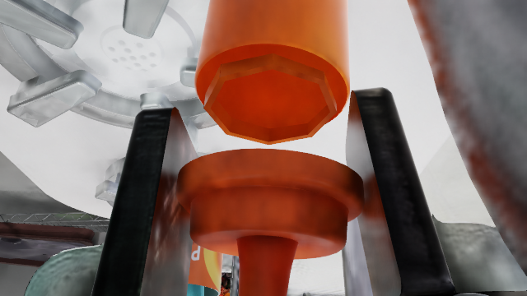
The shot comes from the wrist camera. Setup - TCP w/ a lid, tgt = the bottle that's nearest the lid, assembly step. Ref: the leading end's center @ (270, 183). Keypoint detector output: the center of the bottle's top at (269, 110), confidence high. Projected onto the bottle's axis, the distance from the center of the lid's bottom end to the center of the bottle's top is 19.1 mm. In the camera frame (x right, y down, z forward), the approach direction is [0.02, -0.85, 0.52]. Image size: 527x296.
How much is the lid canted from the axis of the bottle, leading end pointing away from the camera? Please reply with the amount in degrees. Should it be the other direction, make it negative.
-5

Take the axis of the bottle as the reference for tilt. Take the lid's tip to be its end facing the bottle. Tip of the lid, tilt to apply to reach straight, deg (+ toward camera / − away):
-5°

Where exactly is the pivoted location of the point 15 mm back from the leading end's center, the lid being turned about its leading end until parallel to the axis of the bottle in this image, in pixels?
(269, 261)

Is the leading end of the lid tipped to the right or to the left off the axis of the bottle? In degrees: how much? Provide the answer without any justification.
0°

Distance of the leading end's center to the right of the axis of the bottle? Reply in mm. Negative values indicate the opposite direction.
+0.3

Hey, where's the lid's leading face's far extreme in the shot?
(269, 210)

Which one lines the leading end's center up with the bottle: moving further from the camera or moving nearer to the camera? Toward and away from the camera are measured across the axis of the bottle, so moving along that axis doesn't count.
further

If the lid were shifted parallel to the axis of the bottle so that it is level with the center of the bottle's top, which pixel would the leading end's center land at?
(271, 104)

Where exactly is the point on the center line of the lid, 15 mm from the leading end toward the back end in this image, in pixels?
(268, 263)

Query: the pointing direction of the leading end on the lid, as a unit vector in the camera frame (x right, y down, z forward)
[0.03, -0.90, 0.44]

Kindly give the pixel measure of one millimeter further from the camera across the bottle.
2.7

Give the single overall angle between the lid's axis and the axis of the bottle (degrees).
5°
